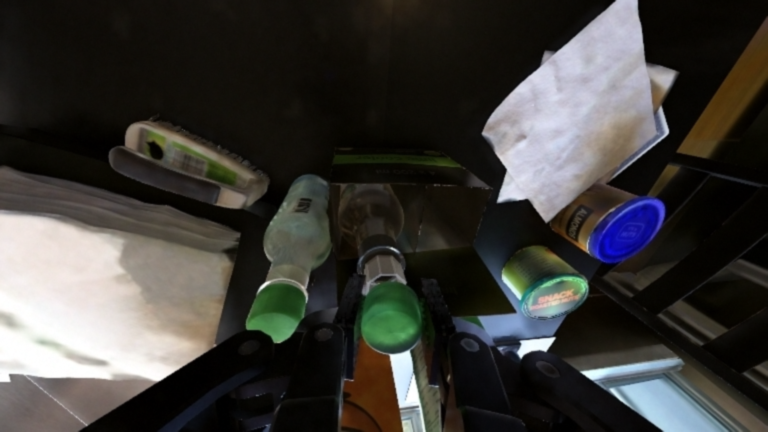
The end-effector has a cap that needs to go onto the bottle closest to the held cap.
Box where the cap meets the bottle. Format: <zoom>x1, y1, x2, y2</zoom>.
<zoom>350, 240, 450, 340</zoom>
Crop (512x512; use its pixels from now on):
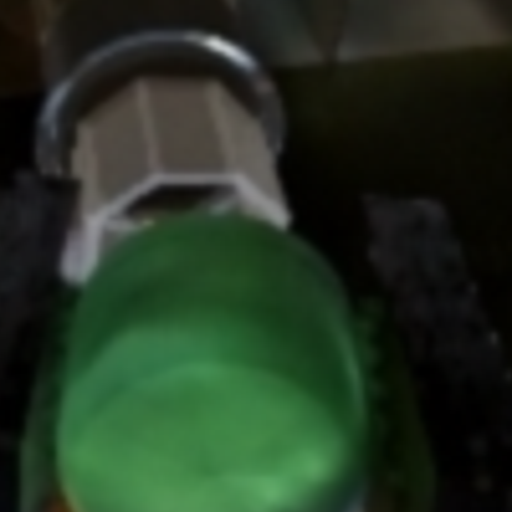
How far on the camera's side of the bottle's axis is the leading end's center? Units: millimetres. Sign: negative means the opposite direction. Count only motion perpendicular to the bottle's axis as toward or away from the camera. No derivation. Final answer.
-5.1
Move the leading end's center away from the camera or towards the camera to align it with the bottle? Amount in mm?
5.1 mm towards
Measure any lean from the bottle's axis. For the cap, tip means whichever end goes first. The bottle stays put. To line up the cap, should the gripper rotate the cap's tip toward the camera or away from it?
Rotate the tip 12.7° toward the camera.
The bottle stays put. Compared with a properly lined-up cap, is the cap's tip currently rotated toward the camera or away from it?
The tip is rotated 12.7° away from the camera.
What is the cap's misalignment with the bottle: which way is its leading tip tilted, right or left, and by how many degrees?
Right, 8.3 degrees
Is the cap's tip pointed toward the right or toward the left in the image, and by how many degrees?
Toward the right, 8.3°
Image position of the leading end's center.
(213, 330)
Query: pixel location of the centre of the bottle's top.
(184, 249)
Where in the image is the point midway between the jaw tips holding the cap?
(215, 280)
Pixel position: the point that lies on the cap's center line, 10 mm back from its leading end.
(213, 410)
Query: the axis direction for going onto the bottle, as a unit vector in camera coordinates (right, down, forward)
[-0.15, -0.48, 0.87]
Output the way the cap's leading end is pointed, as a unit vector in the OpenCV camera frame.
[0.03, -0.30, 0.95]
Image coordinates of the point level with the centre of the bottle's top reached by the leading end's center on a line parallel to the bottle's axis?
(202, 283)
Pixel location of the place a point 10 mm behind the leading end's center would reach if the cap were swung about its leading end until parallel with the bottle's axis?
(234, 425)
